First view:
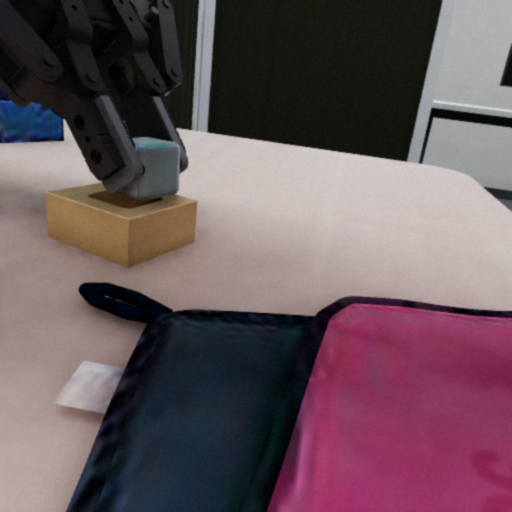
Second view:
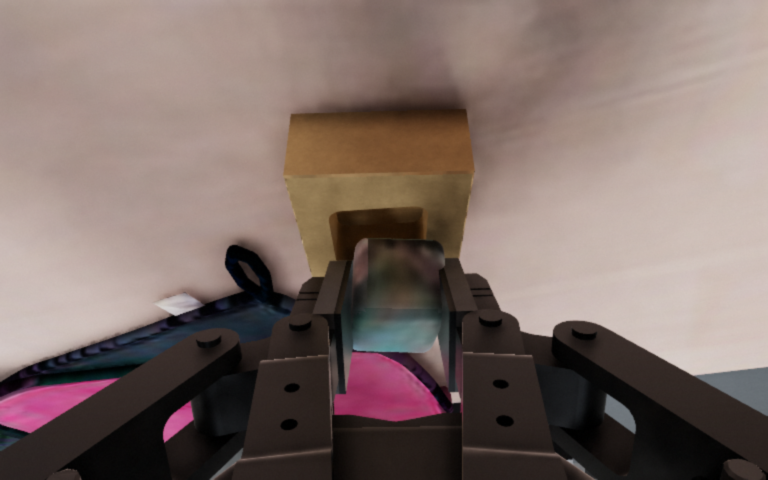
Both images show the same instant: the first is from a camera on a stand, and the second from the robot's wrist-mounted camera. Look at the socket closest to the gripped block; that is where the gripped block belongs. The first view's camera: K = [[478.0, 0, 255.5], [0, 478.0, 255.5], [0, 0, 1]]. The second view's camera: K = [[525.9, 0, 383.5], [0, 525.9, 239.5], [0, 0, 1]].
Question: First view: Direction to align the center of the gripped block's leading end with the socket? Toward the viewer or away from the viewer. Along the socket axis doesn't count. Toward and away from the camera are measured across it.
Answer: away
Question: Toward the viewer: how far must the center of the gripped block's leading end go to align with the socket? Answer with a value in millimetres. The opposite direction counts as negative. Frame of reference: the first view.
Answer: -2.2
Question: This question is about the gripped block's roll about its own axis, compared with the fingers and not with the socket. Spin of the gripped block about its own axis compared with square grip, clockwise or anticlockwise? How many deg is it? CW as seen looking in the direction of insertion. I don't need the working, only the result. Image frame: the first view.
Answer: clockwise, 9 deg
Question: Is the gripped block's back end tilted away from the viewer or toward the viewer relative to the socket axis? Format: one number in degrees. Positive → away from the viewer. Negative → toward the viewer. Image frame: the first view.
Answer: 2
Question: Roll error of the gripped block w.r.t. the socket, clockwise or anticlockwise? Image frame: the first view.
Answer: clockwise
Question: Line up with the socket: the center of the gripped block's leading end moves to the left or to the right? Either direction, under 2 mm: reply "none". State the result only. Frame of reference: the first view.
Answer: left
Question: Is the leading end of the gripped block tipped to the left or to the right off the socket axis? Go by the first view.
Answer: right
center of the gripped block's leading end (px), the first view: [144, 193]
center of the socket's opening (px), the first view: [125, 197]
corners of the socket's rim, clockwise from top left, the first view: [81, 194], [124, 186], [168, 199], [127, 209]
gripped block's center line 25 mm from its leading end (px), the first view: [144, 141]
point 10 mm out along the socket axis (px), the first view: [126, 177]
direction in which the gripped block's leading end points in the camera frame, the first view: [-0.07, 0.94, 0.34]
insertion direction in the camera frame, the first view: [-0.12, 0.93, 0.36]
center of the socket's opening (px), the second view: [379, 237]
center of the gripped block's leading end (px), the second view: [394, 259]
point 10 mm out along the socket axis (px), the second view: [379, 266]
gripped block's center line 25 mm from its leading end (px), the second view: [396, 334]
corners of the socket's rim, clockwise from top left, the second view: [325, 208], [428, 206], [424, 262], [336, 264]
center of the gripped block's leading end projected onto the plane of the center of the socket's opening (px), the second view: [394, 251]
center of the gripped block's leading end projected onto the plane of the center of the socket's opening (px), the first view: [144, 199]
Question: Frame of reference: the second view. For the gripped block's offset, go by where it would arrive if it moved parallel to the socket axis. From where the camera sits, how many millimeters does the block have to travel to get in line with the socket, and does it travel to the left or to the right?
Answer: 4.6 mm, to the left
